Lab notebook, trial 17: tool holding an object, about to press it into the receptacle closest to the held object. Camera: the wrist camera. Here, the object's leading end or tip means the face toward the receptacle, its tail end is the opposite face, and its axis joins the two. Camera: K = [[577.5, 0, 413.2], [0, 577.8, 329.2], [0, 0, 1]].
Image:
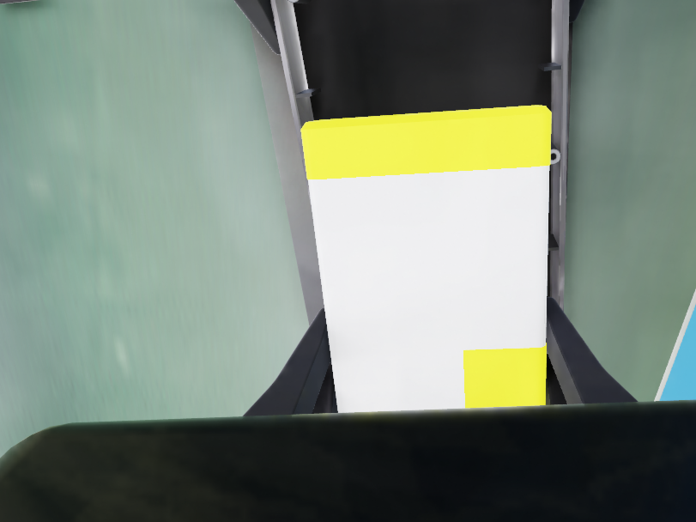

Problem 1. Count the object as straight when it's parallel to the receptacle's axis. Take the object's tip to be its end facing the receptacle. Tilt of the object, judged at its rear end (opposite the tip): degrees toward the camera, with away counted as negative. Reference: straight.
6°
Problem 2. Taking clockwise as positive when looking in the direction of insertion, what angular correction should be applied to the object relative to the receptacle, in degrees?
-2°
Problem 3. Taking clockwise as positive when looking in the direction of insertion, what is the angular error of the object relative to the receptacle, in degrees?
2°
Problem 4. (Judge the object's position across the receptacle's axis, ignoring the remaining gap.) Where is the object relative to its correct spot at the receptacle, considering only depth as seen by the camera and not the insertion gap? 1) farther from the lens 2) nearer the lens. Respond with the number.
1
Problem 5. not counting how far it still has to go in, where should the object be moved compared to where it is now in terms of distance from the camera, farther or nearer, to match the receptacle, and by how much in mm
nearer, 6.3 mm
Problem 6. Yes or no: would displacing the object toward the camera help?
Yes
